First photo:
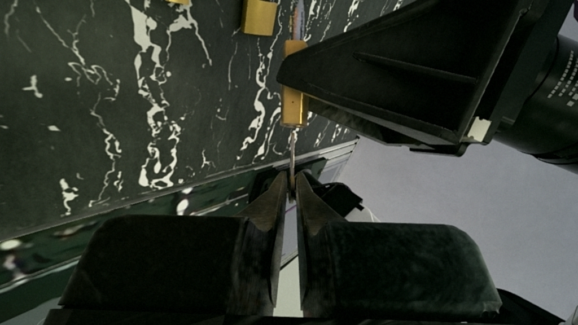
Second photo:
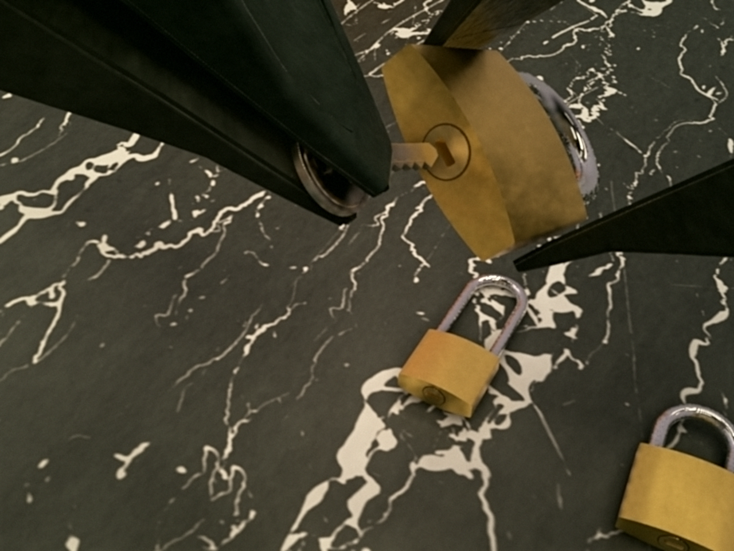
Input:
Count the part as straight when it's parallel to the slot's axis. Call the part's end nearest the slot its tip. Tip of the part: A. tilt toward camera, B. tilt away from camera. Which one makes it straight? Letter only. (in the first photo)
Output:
A
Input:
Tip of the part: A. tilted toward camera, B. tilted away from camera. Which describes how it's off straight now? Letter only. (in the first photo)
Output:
B
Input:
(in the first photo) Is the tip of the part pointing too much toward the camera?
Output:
No
